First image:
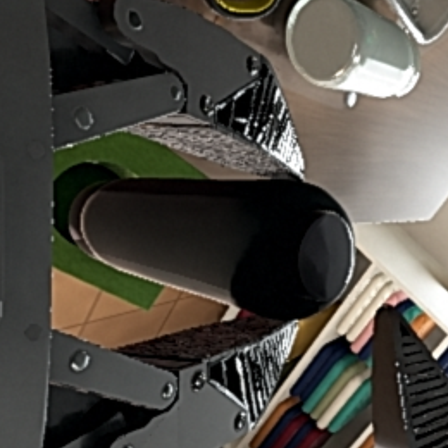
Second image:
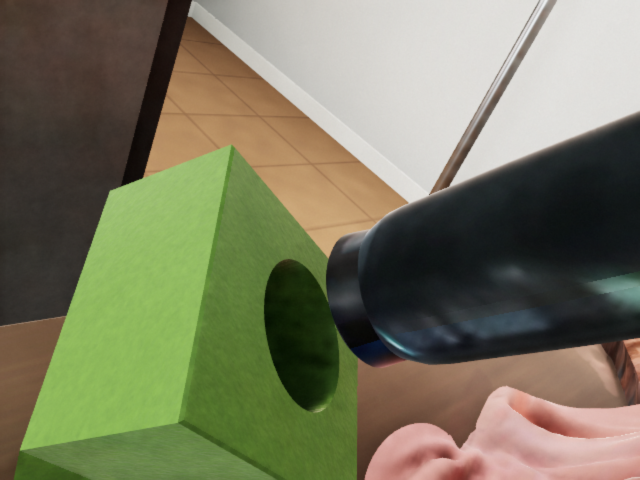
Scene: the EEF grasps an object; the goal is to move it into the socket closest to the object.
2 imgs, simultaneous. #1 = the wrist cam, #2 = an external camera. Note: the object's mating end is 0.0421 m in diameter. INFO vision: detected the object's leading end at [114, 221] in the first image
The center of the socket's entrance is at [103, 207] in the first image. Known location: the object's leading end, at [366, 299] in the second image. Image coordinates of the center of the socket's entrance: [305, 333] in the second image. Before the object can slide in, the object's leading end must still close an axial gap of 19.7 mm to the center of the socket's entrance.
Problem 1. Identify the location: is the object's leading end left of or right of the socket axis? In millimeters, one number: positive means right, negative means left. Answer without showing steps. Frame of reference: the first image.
-1.6
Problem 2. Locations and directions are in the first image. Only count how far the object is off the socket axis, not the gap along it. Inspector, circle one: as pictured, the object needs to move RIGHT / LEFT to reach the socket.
Right
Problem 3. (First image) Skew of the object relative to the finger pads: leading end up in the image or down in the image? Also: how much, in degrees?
4° up
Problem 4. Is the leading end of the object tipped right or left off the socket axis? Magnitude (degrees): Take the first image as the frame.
11° left
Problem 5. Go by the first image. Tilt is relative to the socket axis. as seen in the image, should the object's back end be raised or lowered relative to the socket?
it should be raised.
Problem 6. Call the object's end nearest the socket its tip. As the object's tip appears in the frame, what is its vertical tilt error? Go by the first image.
Tip tilted up
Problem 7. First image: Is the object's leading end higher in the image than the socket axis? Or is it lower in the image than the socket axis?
lower
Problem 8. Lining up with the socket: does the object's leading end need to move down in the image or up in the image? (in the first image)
up
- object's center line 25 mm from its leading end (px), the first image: [146, 226]
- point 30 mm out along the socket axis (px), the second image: [405, 311]
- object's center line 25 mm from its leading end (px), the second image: [448, 277]
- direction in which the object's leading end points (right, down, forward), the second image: [-0.78, 0.28, 0.56]
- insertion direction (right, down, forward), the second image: [-0.88, 0.26, 0.39]
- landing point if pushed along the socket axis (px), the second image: [302, 314]
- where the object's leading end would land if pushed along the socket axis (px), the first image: [101, 218]
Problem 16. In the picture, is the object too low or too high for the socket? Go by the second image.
It's too high in the picture.
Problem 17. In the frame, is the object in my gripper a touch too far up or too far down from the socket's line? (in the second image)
up
